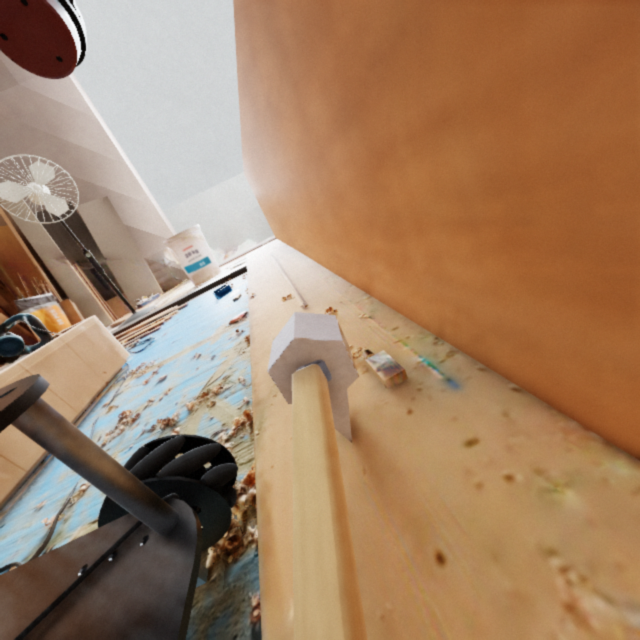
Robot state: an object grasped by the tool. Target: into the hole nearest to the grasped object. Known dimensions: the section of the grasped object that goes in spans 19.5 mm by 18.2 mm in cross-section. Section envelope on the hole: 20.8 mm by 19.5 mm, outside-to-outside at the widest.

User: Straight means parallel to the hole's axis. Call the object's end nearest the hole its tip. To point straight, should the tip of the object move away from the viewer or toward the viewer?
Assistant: away

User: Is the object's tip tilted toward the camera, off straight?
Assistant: Yes.

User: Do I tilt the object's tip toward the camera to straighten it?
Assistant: No.

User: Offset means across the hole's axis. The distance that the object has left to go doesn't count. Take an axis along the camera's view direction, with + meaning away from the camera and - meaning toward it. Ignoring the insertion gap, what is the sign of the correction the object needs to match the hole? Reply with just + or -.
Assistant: +

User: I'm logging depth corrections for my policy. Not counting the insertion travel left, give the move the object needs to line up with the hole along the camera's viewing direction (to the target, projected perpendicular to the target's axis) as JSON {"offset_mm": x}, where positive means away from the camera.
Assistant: {"offset_mm": 2}

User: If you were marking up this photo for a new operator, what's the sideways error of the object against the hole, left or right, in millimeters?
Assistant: Left, 3 mm
